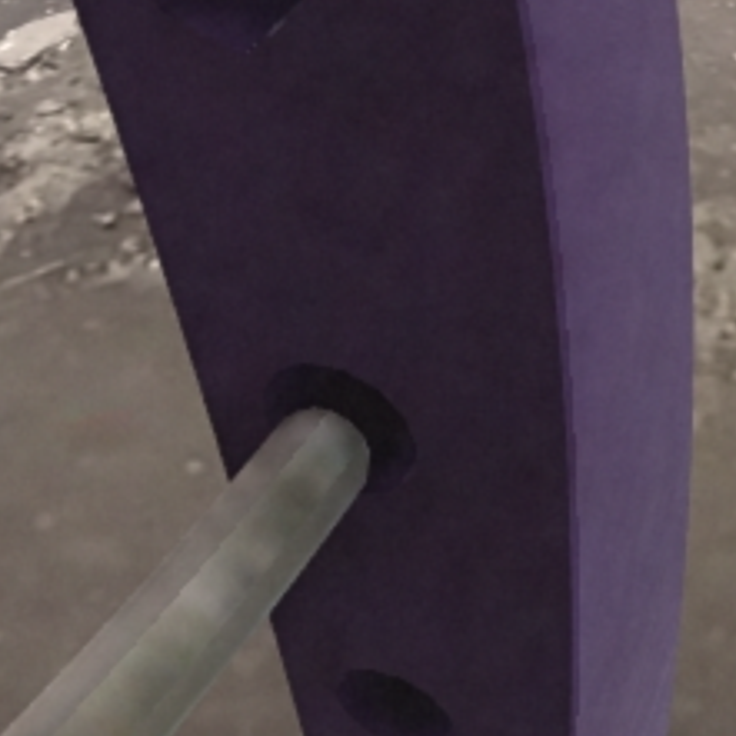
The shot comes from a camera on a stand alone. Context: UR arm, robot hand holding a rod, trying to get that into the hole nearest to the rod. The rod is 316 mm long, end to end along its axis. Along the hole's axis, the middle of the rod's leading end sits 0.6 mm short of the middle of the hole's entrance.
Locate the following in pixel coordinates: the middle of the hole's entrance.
[338, 431]
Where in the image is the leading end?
[335, 435]
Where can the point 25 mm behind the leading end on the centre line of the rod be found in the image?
[132, 691]
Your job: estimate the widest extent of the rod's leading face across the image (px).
94 px
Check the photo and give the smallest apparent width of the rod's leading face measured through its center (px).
61 px
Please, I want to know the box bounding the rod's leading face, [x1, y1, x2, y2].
[294, 397, 377, 472]
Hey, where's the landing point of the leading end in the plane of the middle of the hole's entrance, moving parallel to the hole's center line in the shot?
[339, 429]
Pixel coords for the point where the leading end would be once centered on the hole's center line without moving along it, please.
[334, 436]
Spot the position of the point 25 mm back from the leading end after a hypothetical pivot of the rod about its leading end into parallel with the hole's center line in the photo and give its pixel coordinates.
[135, 703]
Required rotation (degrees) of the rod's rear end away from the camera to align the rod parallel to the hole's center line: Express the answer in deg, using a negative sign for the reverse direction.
3
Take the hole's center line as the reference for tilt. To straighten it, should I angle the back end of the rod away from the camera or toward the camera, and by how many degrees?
Away from the camera, 3 degrees
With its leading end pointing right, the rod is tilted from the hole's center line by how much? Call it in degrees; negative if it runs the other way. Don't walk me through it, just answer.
1
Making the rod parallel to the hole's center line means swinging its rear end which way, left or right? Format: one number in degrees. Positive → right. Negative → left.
1
